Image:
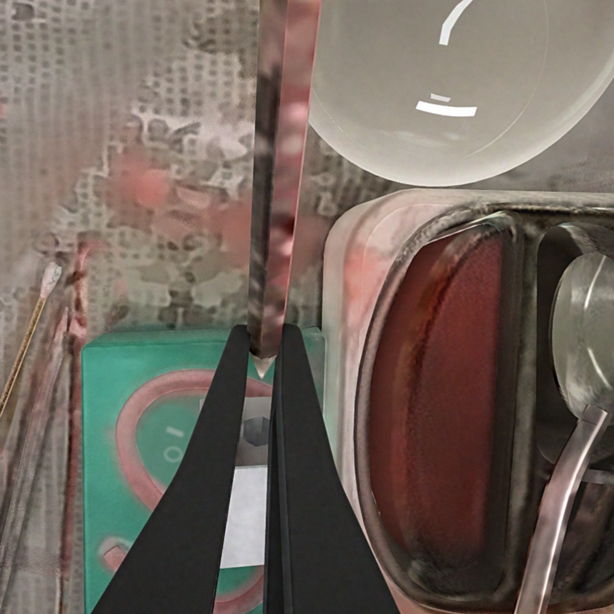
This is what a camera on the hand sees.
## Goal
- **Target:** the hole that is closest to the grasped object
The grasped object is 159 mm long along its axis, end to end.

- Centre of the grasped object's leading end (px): (261, 377)
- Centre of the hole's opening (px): (259, 431)
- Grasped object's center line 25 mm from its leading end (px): (267, 300)
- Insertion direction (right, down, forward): [-0.11, 0.81, 0.57]
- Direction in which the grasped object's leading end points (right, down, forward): [-0.11, 0.65, 0.75]
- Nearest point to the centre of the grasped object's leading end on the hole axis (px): (263, 385)
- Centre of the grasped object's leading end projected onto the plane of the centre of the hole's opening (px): (257, 422)
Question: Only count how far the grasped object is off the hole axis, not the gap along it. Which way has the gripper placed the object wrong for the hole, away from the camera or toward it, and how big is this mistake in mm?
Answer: Away from the camera, 3 mm.
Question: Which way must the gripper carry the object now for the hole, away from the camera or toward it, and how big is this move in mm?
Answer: Toward the camera, 3 mm.
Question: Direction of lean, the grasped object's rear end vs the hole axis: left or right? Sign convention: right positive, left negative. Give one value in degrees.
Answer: 0
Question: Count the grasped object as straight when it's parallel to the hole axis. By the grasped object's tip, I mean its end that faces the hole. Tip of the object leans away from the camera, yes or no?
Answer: Yes
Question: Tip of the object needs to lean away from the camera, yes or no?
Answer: No
